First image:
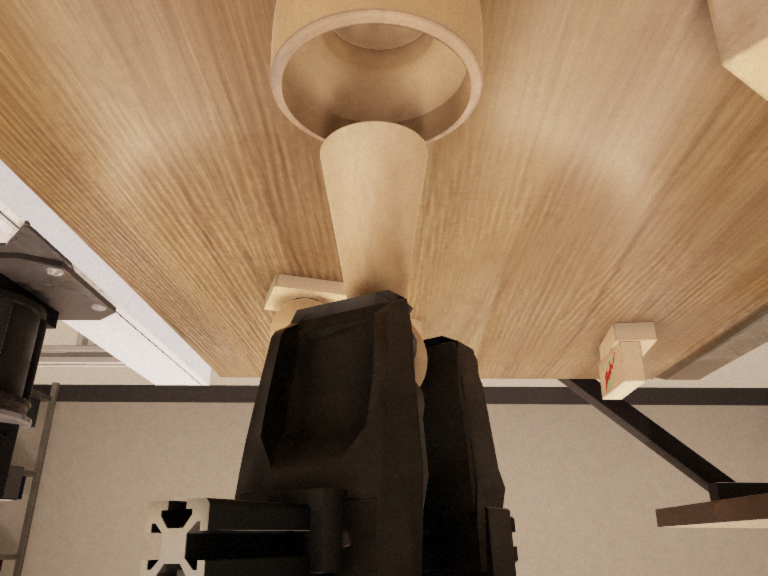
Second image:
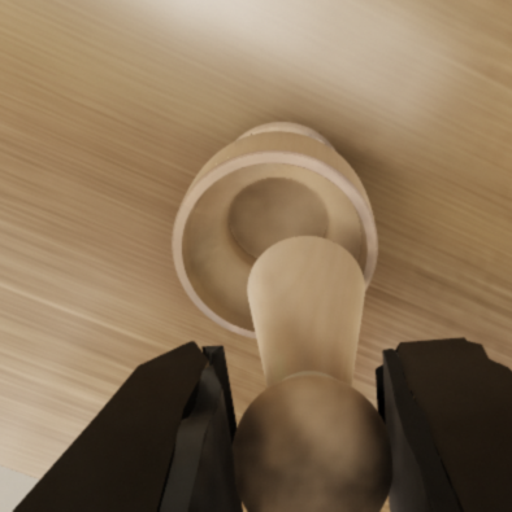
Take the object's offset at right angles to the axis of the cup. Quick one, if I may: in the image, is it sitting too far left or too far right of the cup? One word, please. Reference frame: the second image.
right
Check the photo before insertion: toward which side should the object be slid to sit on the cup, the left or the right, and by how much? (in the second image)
The left, 7.2 mm
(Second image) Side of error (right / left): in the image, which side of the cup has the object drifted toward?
Right
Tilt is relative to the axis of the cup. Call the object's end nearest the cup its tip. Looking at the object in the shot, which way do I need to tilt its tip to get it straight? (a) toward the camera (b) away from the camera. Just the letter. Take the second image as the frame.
a
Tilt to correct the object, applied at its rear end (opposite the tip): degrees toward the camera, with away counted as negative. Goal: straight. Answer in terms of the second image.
-2°
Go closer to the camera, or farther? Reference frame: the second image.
Closer.
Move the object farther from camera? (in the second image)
No
